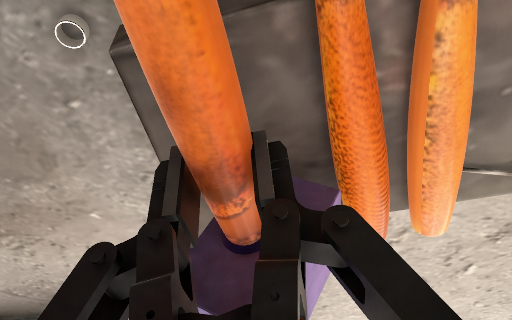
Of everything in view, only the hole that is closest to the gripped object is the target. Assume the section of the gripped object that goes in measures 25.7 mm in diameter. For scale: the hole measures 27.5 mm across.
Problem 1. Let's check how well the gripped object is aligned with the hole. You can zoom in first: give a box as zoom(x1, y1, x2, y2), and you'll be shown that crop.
zoom(140, 40, 350, 250)
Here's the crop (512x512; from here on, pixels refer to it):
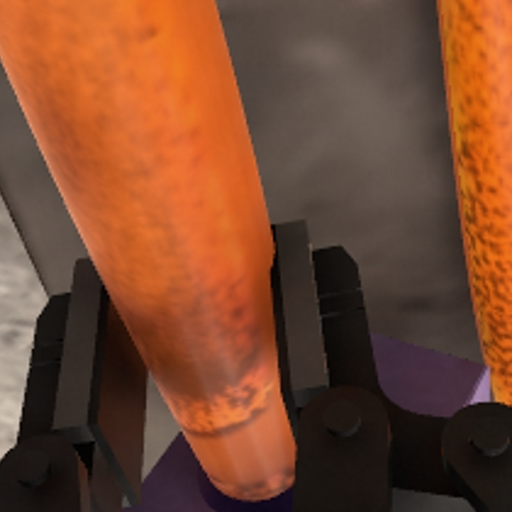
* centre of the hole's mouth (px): (260, 467)
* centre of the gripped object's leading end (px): (257, 454)
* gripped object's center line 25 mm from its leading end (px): (235, 393)
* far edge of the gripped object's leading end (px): (245, 411)
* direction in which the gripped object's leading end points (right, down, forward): [0.15, 0.60, 0.78]
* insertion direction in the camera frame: [0.15, 0.72, 0.68]
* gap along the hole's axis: 2 mm
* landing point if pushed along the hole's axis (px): (258, 459)
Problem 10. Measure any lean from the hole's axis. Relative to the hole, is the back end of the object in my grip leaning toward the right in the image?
No
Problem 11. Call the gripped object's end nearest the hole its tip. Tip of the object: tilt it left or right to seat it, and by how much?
Left by 2°
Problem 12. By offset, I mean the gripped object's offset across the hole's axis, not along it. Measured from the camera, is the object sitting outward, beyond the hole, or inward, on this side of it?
Outward
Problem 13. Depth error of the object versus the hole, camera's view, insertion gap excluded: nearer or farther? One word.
farther
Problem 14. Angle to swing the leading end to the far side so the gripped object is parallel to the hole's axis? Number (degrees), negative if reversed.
-8
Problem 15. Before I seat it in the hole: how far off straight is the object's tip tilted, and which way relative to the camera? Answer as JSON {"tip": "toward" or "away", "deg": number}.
{"tip": "away", "deg": 8}
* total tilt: 9°
